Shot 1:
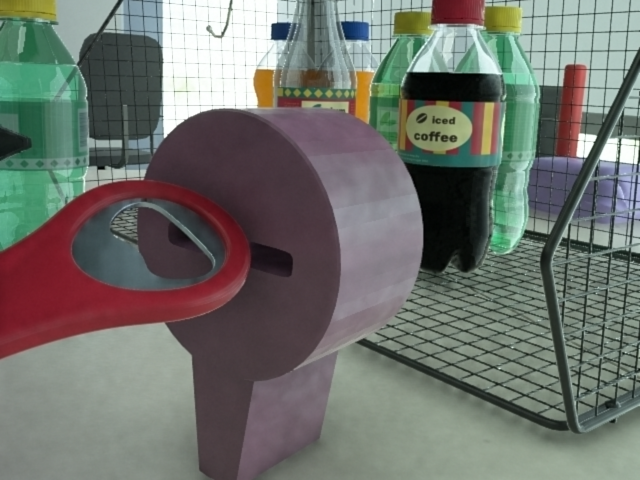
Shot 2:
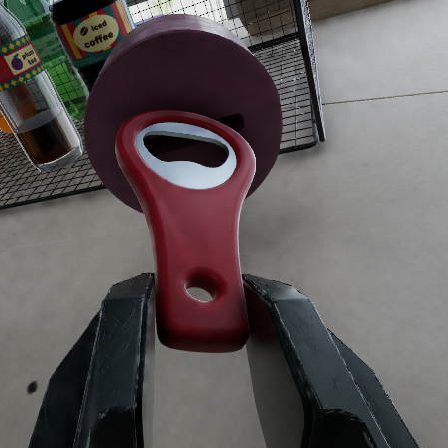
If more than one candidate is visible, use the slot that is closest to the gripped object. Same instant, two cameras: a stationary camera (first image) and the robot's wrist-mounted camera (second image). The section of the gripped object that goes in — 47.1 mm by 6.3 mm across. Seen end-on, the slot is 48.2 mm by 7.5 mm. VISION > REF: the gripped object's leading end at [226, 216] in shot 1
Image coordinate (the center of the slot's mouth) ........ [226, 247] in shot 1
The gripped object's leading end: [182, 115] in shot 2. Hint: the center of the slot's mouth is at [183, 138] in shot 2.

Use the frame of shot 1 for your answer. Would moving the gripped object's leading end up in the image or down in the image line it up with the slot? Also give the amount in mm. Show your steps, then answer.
Leading end at [226, 216], slot at [226, 247]
Gap along the axis ≈ 3.2 mm
Pushed straight in, it lands at [234, 215]
Its miss has a component of 30.2 px up in the image
Scale that way ≈ 3.56 px/mm
Offset = 30.2 / 3.56 = 8.5 mm
Final answer: Down, 8.5 mm
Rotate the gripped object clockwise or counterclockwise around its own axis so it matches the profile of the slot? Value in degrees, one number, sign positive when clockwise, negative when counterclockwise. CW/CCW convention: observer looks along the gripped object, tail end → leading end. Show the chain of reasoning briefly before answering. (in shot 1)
Across its leading end, its midline runs from [206, 199] to [246, 234]
Matched to the slot, that would run from [205, 211] to [247, 222]
So it's rolled about 27° clockwise
Final answer: -27
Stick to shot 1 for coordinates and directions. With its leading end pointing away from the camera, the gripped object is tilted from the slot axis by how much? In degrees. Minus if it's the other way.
-6
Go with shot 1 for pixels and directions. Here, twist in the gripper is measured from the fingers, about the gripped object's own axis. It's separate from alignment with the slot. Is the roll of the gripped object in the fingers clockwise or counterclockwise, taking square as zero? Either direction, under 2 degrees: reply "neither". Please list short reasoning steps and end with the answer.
Across its leading end, its midline runs from [206, 199] to [246, 234]
Square in the fingers, that would run from [205, 203] to [247, 230]
So it's rolled about 11° clockwise
Final answer: Clockwise
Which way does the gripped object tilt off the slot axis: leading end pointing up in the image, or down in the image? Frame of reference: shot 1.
Up
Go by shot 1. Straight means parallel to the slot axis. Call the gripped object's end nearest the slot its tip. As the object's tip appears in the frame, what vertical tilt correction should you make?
Tip tilted down
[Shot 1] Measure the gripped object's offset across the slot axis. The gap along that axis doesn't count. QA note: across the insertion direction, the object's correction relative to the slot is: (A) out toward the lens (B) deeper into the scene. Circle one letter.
B
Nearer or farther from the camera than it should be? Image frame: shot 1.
nearer
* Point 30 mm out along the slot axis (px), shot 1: [143, 266]
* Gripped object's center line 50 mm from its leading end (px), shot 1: [67, 280]
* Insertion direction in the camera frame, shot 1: [0.59, -0.15, 0.79]
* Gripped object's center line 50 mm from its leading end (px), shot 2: [191, 201]
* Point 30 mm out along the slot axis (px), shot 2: [187, 171]
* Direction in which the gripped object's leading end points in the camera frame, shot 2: [-0.04, -0.69, 0.72]
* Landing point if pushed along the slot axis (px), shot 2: [182, 112]
